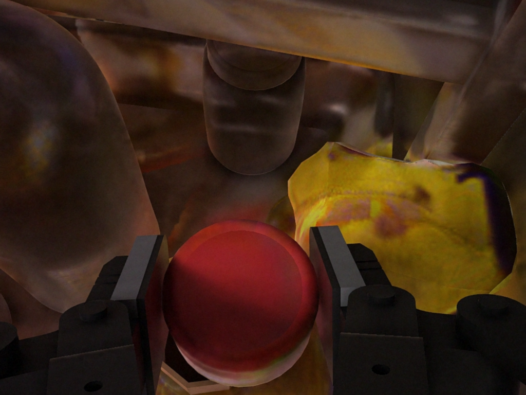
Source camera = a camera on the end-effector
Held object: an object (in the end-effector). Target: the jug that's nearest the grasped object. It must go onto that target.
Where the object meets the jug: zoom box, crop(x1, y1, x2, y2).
crop(130, 95, 430, 395)
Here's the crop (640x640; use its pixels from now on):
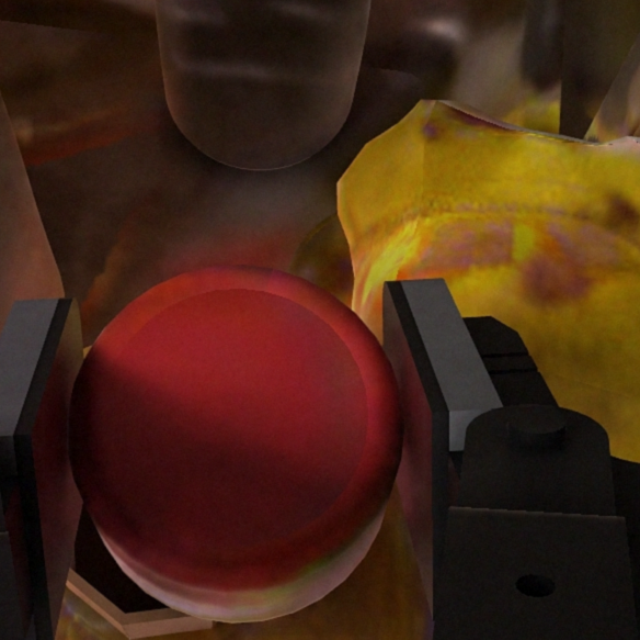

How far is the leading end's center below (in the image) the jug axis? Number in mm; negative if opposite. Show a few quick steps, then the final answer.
Leading end at [239, 469], jug at [156, 510]
Gap along the axis ≈ 22.5 mm
Pushed straight on, it lands at [238, 507]
Its miss has a component of 4.2 px toward the top of the picture
Scale that way ≈ 7.51 px/mm
Offset = 4.2 / 7.51 = 0.6 mm
So: -0.6

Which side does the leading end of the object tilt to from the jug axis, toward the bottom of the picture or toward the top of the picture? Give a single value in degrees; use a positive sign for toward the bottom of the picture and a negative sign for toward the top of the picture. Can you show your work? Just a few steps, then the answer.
Leading end at [239, 469]
20 mm back along its center line: [237, 418]
If it were straight, that would be at [240, 426]
The difference has a component of 7.9 px toward the top of the picture
At about 9.31 px/mm, that's 7.9 / 9.31 = 0.8 mm
Its top leans asin(0.8 / 20) = 2° that way, so its leading end points toward the bottom of the picture
So: 2

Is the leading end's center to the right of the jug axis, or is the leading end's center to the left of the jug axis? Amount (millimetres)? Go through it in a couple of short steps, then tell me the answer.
Leading end at [239, 469], jug at [156, 510]
Gap along the axis ≈ 22.5 mm
Pushed straight on, it lands at [238, 507]
Its miss has a component of 81.9 px to the right
Scale that way ≈ 7.48 px/mm
Offset = 81.9 / 7.48 = 10.9 mm
So: Right, 10.9 mm
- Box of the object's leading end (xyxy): [89, 328, 389, 624]
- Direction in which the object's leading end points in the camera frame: [-0.02, 0.44, 0.90]
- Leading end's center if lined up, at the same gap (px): [147, 473]
